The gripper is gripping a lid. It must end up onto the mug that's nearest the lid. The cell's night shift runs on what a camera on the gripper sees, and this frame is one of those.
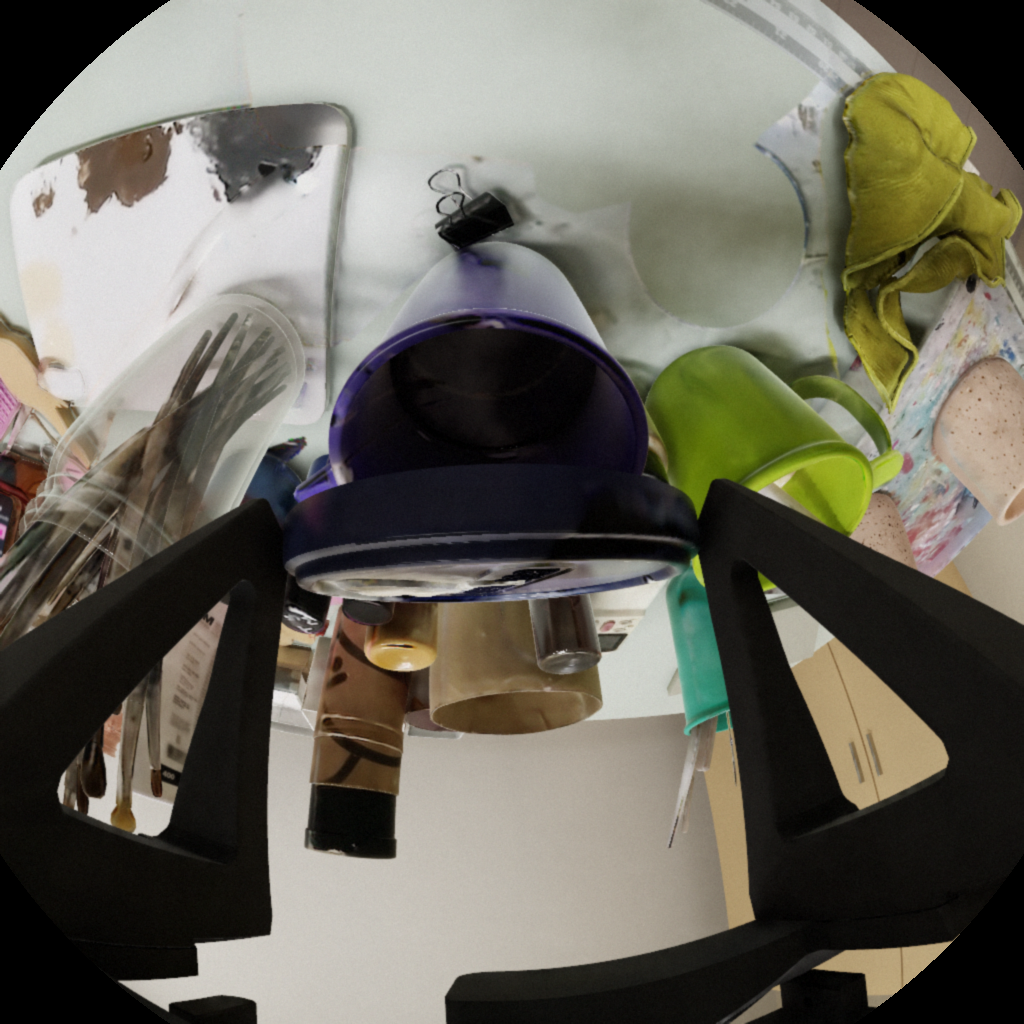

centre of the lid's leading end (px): [492, 539]
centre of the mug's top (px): [489, 470]
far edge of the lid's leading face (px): [493, 567]
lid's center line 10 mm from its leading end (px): [495, 583]
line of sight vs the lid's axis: 78 degrees
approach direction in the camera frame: [-0.06, -0.73, 0.68]
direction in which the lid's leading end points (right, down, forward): [-0.05, -0.96, 0.26]
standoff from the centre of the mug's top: 2.4 cm
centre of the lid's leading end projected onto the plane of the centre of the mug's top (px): [490, 468]
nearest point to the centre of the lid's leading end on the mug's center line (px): [492, 541]
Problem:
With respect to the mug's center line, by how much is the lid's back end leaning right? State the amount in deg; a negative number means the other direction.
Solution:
1
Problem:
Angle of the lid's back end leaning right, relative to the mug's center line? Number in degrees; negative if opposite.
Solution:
1
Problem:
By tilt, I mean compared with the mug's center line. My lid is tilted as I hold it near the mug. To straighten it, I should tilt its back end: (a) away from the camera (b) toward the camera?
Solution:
b
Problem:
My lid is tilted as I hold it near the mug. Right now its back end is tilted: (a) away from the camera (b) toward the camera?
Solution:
a
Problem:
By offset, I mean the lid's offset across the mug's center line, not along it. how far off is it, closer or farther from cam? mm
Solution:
closer, 1 mm
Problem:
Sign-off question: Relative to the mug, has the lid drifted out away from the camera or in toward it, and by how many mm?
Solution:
In toward the camera, 1 mm
